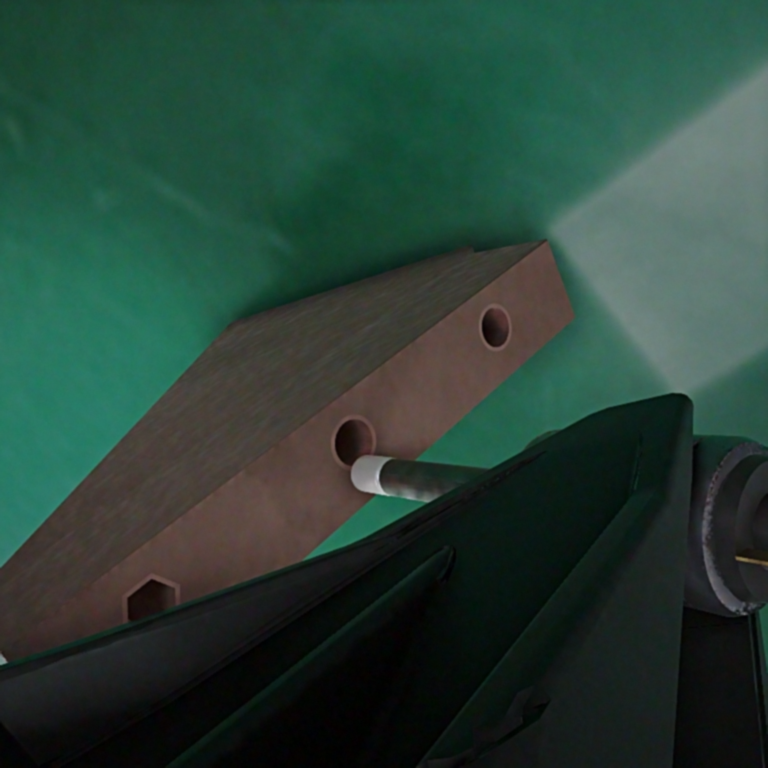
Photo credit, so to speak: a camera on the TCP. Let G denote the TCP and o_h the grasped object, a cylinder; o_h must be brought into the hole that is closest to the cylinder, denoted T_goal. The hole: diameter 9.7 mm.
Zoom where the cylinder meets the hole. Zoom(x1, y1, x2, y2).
zoom(300, 370, 480, 550)
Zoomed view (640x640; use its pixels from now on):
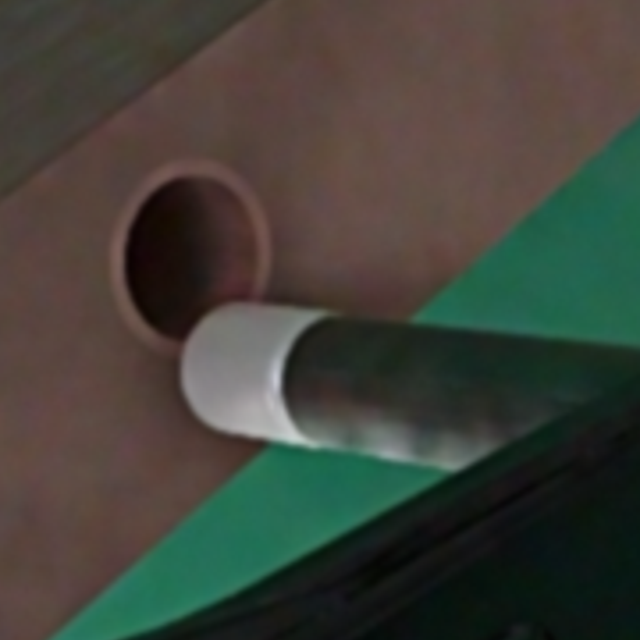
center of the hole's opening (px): x=192, y=258
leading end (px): x=228, y=365
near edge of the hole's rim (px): x=124, y=248
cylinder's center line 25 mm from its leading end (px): x=509, y=405
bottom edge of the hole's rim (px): x=181, y=341
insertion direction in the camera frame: [-0.63, 0.00, 0.78]
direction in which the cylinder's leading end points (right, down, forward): [-0.58, 0.02, 0.82]
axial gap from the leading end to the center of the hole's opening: 2.6 mm
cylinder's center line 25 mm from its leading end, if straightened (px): x=533, y=410
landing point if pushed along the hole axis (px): x=201, y=361
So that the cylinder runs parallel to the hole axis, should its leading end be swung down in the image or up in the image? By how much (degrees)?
0 degrees
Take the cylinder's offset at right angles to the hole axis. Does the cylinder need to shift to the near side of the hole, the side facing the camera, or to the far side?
near
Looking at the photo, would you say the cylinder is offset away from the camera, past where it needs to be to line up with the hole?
Yes
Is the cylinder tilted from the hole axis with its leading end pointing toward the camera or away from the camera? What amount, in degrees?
away, 4 degrees
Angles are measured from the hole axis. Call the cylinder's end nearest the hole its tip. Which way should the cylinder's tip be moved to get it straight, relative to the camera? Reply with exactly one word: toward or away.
toward
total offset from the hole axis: 6.1 mm
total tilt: 4 degrees
